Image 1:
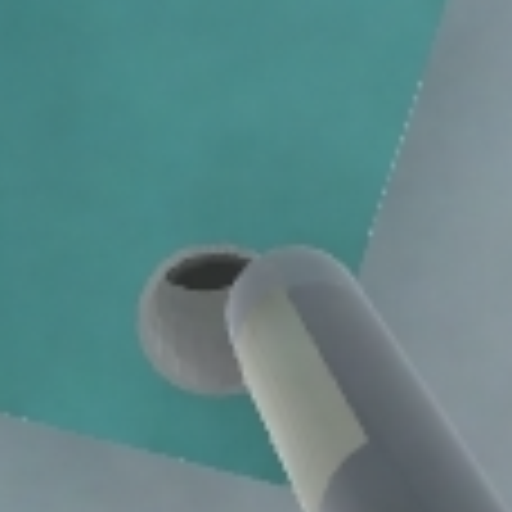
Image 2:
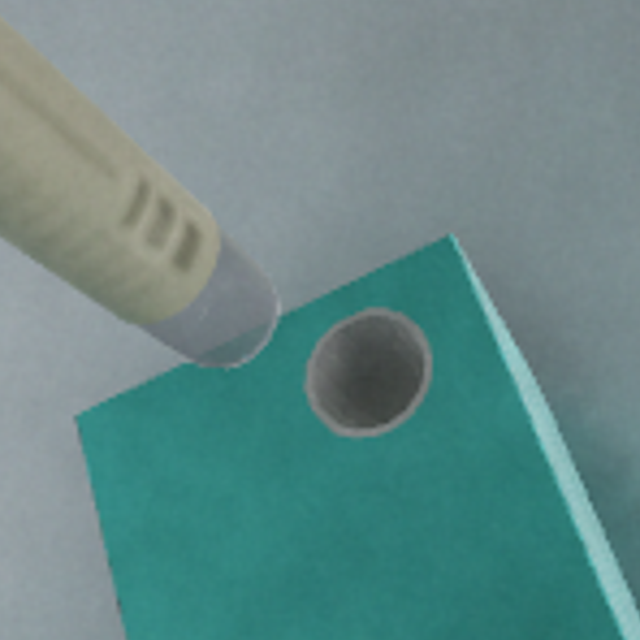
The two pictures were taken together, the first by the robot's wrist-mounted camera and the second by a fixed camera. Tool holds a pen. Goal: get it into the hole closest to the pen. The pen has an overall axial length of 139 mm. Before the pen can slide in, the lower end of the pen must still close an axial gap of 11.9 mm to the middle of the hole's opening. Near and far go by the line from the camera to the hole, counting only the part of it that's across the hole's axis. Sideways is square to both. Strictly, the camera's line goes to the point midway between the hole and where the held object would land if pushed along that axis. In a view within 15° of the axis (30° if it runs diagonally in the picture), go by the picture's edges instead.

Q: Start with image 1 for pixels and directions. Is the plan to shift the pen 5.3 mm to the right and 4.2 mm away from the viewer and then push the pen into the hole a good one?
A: Not yet. That move goes the wrong way. Swing the pen's back end 4.9 degrees to the left, pivoting on its leading end. Shift the pen 5.3 mm to the left and 4.2 mm away from the viewer. Then push it straight in.
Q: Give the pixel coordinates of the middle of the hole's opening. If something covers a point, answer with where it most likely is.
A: [218, 319]
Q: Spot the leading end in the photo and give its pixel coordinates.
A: [288, 302]
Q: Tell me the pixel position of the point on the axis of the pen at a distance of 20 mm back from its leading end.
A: [336, 387]
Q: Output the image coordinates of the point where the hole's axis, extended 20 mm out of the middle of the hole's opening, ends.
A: [232, 412]
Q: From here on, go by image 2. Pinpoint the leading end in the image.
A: [237, 323]
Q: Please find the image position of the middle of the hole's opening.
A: [366, 371]
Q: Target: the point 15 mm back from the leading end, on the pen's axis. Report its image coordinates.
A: [123, 232]
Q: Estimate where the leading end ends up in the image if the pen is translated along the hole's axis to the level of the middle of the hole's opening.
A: [296, 375]
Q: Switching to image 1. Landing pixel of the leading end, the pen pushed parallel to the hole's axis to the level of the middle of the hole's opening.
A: [276, 252]
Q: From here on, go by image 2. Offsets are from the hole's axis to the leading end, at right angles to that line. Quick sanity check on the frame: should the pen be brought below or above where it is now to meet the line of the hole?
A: Above
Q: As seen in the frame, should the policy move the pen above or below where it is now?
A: Above
